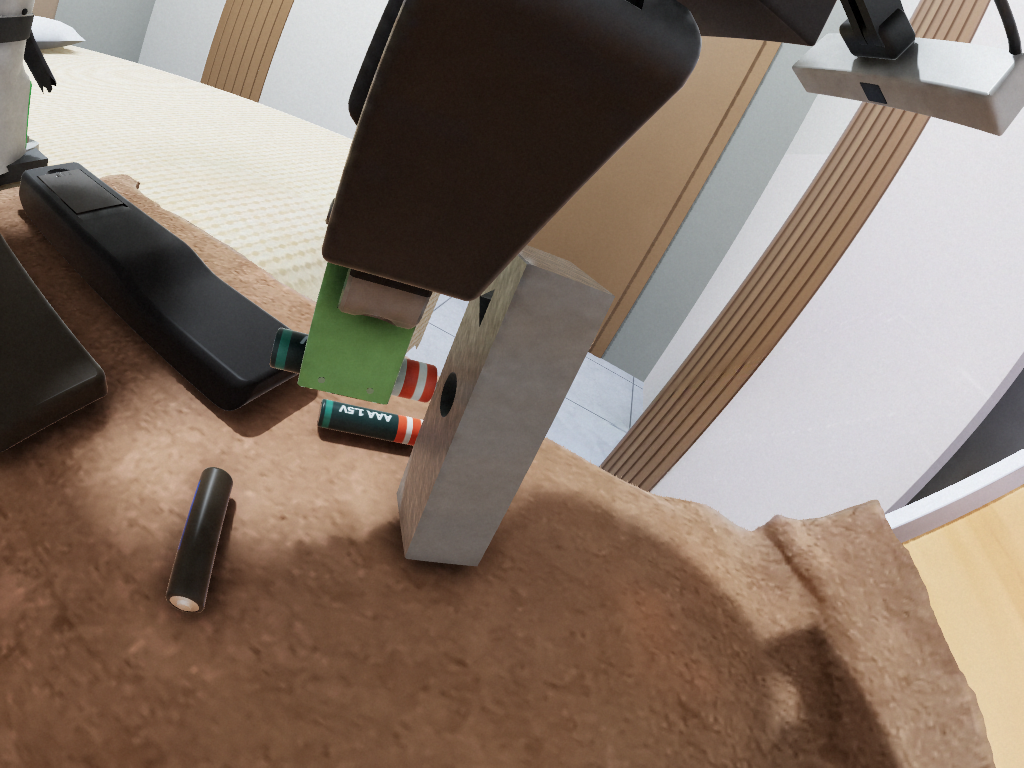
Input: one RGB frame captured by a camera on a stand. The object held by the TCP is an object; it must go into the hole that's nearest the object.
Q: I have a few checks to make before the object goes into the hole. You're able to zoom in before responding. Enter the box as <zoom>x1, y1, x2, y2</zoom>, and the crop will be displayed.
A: <zoom>370, 320, 480, 430</zoom>
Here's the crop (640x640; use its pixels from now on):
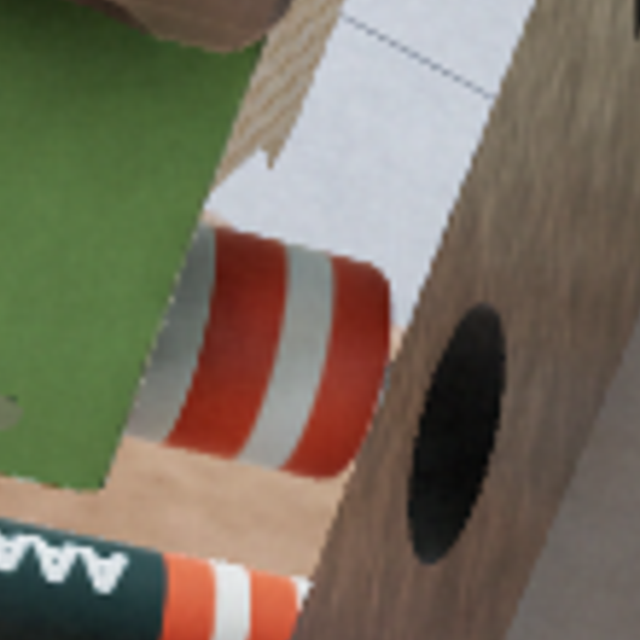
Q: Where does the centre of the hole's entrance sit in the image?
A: [454, 433]
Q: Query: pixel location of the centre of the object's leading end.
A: [380, 379]
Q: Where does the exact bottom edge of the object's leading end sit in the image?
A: [356, 486]
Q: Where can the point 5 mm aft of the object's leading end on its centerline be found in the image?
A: [278, 355]
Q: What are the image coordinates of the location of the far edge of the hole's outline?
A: [418, 423]
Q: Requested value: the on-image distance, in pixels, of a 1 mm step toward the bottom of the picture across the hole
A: 21.2
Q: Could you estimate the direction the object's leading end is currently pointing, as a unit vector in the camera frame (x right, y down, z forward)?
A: [0.89, 0.22, 0.40]
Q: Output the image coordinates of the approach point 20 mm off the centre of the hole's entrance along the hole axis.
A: [47, 336]
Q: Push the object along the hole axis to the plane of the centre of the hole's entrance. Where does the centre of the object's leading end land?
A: [469, 401]
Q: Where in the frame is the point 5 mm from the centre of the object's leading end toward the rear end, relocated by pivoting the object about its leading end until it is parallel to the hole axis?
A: [278, 355]
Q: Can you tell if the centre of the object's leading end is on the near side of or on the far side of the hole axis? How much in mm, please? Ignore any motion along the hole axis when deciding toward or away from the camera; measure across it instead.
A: near side, 1.1 mm
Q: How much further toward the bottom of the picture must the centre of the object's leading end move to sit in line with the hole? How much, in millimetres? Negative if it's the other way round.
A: 1.6
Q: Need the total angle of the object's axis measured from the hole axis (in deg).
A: 0.5°
